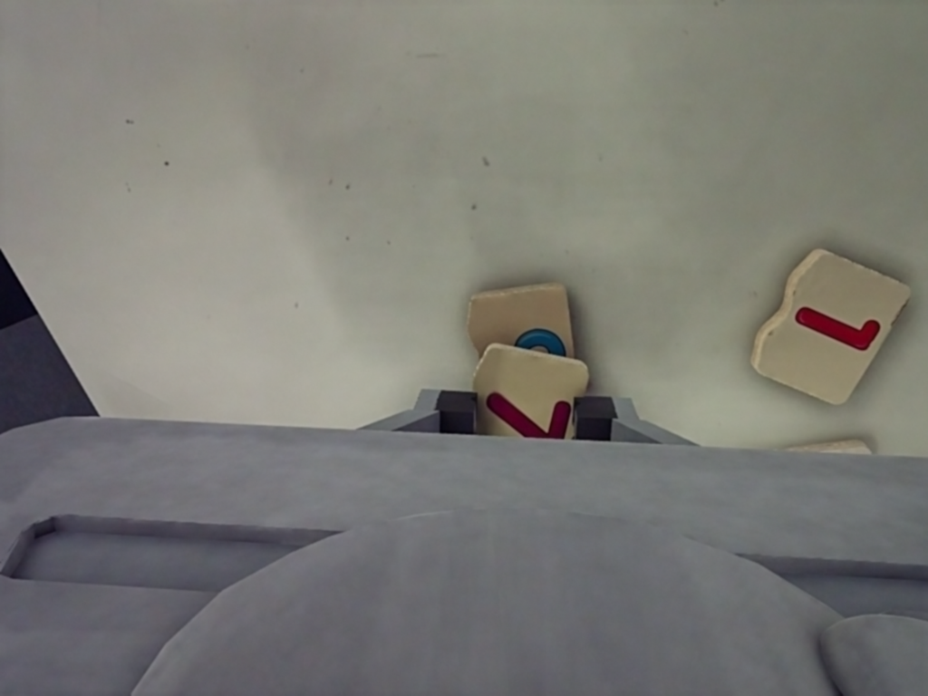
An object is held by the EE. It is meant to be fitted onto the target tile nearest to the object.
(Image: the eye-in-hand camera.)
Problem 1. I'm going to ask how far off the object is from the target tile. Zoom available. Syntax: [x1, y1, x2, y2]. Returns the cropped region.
[400, 170, 790, 560]
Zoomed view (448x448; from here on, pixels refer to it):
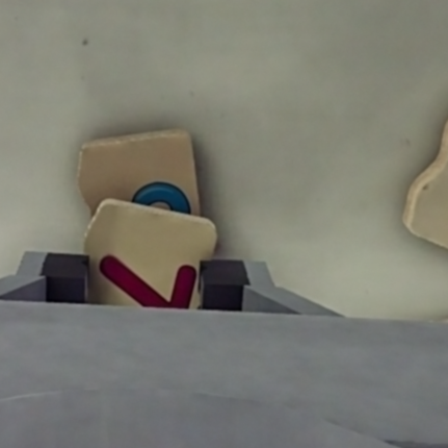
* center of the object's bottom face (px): [138, 282]
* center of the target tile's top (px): [140, 212]
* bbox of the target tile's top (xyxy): [70, 131, 208, 287]
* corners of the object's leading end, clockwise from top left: [93, 194], [217, 220], [182, 367], [63, 342]
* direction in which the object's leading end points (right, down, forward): [0.08, -0.20, 0.98]
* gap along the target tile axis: 14.9 mm
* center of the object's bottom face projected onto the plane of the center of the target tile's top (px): [140, 258]
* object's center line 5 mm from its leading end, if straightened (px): [138, 291]
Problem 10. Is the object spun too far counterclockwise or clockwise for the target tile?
Clockwise
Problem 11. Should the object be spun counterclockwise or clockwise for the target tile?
Counterclockwise
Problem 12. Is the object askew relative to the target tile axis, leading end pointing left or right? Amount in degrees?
1° left
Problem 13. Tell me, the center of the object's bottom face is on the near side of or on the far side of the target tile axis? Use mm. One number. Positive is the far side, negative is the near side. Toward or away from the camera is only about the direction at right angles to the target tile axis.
11.8
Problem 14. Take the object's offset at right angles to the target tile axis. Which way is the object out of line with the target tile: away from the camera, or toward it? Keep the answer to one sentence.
It is out of line away from the camera.
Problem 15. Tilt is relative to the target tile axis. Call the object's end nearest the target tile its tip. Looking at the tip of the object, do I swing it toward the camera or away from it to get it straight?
Toward
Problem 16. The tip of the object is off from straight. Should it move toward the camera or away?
toward
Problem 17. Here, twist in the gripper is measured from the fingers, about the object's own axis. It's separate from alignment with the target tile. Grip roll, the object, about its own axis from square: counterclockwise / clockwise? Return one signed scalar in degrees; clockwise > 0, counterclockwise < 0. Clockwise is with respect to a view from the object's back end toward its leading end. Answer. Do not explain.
10
